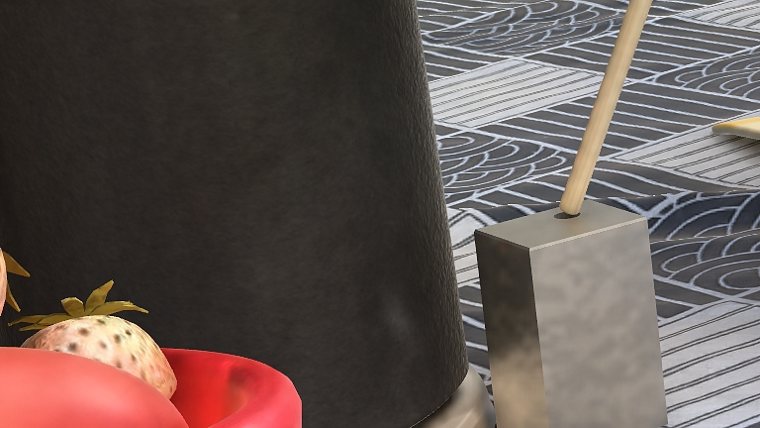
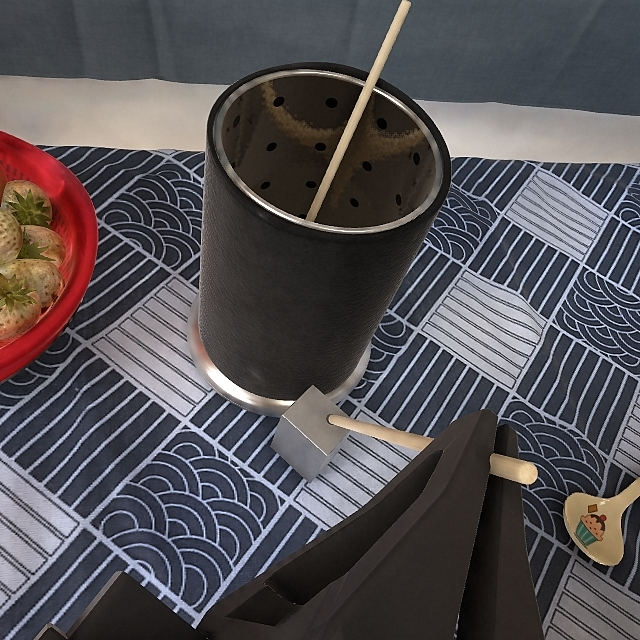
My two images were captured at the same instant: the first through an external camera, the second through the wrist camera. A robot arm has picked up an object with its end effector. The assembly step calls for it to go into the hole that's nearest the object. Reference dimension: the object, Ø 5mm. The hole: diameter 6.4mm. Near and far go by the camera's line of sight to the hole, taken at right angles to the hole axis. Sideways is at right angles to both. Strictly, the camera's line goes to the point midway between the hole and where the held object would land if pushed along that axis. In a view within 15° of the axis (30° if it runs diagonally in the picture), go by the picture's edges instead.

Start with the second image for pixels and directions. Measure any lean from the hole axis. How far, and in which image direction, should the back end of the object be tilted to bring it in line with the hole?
11° to the left
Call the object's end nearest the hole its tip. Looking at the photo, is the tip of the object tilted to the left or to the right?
To the left.
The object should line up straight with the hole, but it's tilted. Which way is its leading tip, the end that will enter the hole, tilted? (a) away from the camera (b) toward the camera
a
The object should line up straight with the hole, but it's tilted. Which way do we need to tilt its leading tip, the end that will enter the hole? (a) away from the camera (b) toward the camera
b
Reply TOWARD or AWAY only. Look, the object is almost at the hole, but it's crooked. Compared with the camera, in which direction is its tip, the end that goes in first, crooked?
AWAY
